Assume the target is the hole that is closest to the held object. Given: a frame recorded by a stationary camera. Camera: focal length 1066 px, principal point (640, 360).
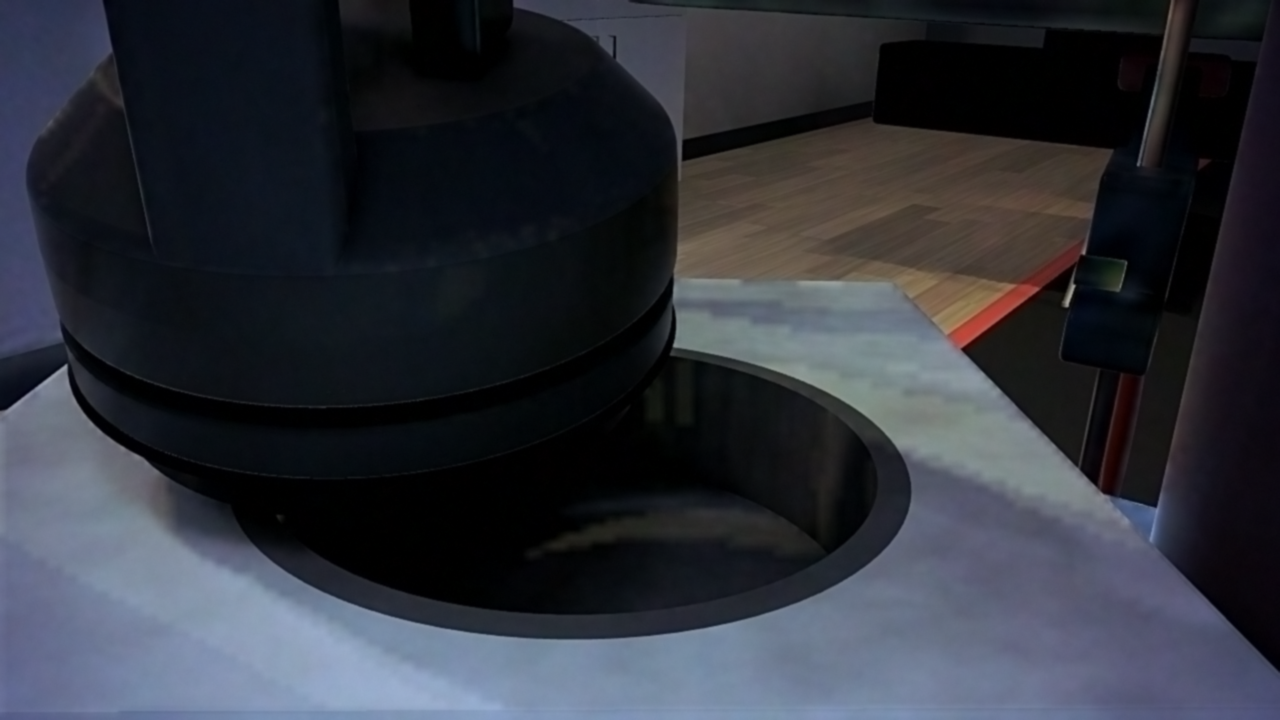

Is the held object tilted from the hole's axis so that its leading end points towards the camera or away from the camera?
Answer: away
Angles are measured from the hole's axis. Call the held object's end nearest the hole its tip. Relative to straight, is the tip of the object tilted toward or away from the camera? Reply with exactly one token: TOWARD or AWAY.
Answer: AWAY
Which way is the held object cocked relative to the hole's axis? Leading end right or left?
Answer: right
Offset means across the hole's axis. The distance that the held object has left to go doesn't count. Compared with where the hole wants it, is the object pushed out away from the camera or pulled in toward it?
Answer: Pushed out
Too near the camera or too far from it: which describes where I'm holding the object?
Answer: Too far from it.
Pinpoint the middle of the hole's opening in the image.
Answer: (576, 446)
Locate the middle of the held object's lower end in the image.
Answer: (392, 357)
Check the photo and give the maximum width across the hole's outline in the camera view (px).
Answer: 613 px
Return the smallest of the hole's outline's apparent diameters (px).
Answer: 266 px
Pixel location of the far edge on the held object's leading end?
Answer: (404, 249)
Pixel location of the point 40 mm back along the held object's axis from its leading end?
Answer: (363, 70)
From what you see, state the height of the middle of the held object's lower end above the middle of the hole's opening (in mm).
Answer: 9.4 mm
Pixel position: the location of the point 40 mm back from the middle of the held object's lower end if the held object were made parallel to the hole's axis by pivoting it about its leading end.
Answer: (377, 58)
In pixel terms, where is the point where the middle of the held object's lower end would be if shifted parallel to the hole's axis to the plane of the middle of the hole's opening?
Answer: (395, 419)
